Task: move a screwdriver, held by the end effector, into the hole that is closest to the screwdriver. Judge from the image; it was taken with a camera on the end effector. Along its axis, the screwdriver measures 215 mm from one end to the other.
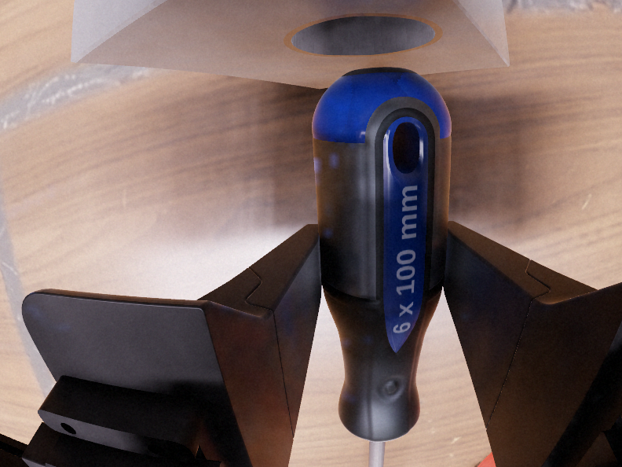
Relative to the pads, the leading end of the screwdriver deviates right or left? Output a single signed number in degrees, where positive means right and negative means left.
-1
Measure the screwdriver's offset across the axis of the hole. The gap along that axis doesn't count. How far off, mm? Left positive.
-3.4 mm
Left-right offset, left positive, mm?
-3.4 mm
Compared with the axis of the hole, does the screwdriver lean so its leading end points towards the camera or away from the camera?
Towards
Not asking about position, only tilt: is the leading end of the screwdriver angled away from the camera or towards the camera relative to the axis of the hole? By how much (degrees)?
9° towards
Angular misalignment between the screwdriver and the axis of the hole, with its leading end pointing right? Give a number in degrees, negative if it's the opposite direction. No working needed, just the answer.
2
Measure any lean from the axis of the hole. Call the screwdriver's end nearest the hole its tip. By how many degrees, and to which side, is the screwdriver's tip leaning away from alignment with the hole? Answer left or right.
2 degrees, right
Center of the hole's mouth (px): (363, 38)
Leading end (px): (379, 67)
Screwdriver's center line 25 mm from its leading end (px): (382, 168)
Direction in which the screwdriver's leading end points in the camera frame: [-0.05, -0.96, -0.29]
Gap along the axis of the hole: 7.3 mm
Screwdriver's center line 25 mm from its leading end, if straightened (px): (385, 170)
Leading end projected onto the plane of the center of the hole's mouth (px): (377, 38)
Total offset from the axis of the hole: 3.5 mm
